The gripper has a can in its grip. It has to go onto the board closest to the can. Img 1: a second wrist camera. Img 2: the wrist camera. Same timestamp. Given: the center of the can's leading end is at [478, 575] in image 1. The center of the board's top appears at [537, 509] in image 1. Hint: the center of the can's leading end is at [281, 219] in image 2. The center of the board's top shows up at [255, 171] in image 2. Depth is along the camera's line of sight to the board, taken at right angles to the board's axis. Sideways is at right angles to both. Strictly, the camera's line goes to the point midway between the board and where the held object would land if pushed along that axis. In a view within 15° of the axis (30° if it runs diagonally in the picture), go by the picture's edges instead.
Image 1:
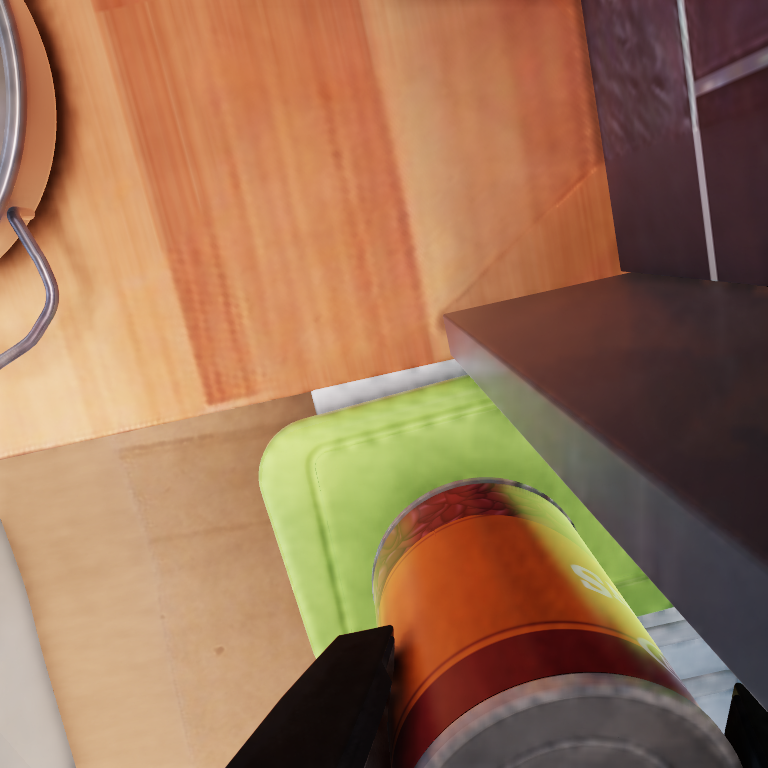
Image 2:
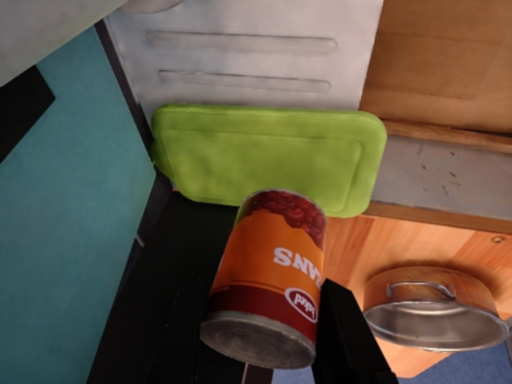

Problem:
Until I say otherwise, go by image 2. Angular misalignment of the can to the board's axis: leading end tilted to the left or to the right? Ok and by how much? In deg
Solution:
Right, 1 degree
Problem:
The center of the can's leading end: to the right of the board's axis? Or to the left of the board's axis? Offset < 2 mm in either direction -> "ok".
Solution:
Right
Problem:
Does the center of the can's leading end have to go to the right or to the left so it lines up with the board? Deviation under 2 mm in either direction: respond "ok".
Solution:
Left
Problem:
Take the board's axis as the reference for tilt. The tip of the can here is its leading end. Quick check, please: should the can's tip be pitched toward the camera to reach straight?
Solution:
Yes
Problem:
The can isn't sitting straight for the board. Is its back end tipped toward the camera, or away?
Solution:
Toward
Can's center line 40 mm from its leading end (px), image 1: [529, 714]
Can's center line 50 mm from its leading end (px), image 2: [260, 316]
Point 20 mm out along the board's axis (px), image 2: [247, 198]
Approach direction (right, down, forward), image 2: [0.21, -0.75, 0.63]
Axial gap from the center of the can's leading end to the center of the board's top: 29 mm
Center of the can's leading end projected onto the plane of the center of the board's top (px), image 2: [290, 177]
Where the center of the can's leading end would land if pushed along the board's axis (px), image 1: [458, 521]
